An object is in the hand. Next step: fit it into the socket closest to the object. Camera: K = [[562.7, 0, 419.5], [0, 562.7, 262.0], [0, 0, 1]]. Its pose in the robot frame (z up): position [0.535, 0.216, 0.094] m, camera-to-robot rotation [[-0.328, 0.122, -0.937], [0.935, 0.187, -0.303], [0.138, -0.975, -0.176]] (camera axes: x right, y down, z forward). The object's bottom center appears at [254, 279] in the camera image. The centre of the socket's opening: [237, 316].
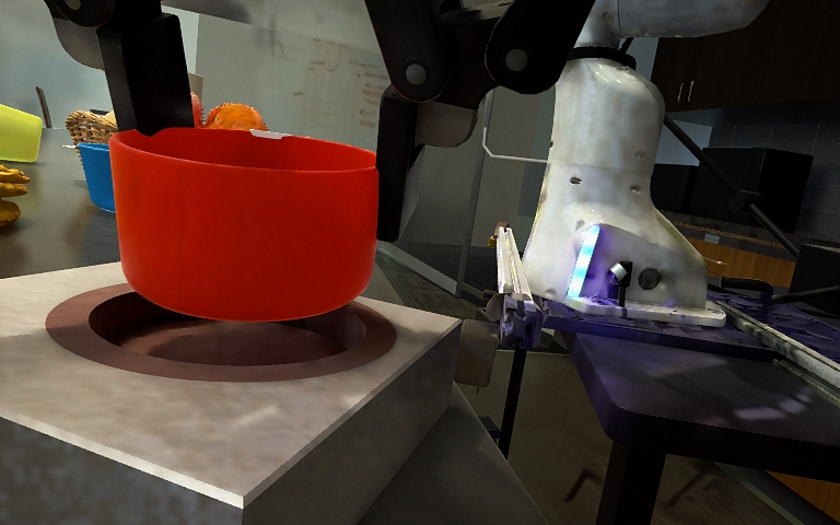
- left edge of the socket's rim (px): [93, 309]
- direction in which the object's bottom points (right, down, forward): [-0.12, 0.94, 0.30]
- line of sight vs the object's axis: 69°
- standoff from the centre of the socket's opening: 7.8 mm
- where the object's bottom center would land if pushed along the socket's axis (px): [251, 309]
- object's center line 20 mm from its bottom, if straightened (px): [261, 201]
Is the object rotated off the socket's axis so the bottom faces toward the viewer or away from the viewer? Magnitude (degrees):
away, 7°
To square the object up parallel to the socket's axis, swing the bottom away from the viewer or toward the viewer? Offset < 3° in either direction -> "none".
toward
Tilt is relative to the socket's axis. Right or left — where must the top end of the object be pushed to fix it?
It must be pushed to the right.
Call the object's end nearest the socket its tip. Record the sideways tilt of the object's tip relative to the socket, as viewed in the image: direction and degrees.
Right, 3°
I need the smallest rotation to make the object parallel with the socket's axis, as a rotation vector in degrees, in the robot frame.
[2, -7, 0]
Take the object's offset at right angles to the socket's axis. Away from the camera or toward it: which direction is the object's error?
Away from the camera.
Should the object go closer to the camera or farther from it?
Closer
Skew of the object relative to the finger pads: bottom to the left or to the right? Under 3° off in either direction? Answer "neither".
right
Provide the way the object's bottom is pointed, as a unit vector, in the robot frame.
[-0.13, -0.03, -0.99]
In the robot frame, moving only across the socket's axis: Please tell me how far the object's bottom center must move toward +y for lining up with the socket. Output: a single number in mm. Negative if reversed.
1.6
